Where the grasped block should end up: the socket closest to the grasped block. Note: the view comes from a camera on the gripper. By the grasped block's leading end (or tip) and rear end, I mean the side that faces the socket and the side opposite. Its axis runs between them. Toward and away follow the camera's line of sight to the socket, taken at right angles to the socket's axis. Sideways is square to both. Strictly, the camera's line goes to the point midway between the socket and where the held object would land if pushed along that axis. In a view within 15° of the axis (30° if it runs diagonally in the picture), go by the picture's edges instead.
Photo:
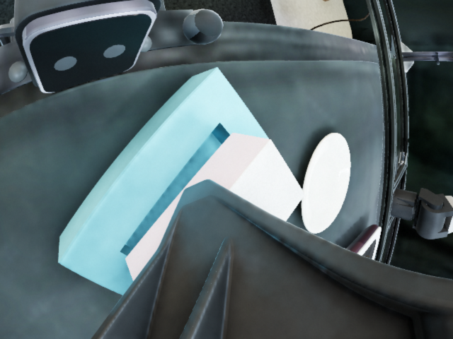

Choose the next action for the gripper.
Swing the grasped block's rear end 5° toward the top of the picture, pivoting on its leading end. Shift the grasped block 2 mm toward the top of the picture and 2 mm nearer to the camera. Then slide it straight in.
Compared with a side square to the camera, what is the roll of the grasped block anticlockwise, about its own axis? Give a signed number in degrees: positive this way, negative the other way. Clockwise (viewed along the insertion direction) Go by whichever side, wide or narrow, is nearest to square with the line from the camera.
1
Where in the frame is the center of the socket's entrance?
(197, 207)
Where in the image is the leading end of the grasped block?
(204, 217)
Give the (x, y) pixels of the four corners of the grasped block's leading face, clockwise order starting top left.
(232, 132), (269, 180), (181, 287), (124, 258)
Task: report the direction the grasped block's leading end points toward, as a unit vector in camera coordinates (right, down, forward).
[-0.54, -0.23, 0.81]
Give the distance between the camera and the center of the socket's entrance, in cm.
10.5 cm
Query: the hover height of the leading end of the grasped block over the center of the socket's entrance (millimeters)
5 mm
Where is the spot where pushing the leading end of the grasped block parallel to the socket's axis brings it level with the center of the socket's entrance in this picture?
(198, 213)
